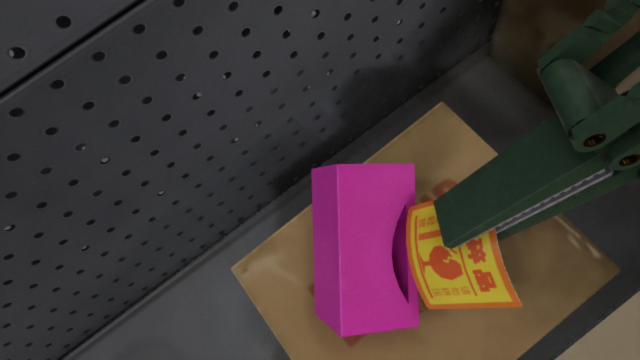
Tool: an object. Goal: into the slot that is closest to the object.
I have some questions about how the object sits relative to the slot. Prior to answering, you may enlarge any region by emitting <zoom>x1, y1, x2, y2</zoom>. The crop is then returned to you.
<zoom>370, 160, 540, 330</zoom>
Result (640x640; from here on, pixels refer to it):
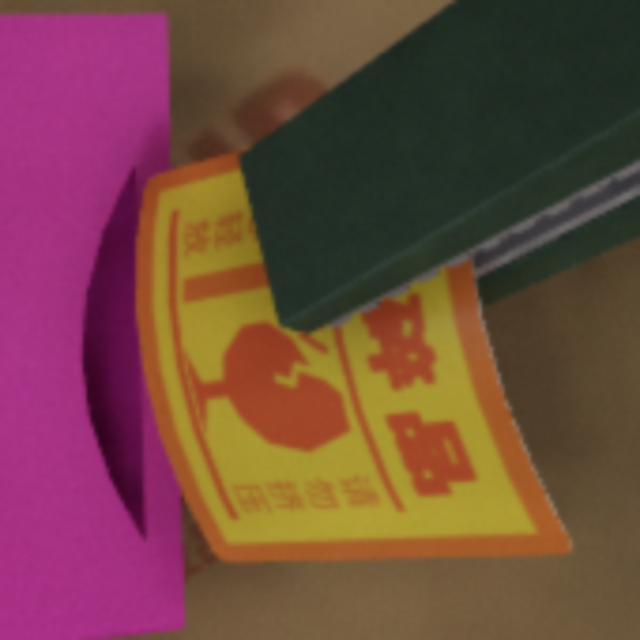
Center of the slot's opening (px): [111, 354]
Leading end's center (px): [163, 368]
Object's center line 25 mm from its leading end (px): [308, 345]
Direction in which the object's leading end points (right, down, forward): [-0.54, 0.25, 0.80]
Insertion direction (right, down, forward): [-0.30, 0.03, 0.95]
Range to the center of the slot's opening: 24.5 cm
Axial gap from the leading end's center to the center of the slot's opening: 15.7 mm
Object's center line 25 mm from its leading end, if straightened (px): [268, 396]
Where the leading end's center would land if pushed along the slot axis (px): [108, 353]
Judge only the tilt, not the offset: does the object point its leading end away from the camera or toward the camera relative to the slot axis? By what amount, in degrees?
Toward, 12°
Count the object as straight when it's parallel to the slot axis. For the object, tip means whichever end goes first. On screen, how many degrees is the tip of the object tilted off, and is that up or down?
17°, down
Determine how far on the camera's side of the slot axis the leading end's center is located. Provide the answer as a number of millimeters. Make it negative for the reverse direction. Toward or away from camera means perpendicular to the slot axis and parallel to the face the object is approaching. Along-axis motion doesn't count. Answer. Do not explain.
+0.5
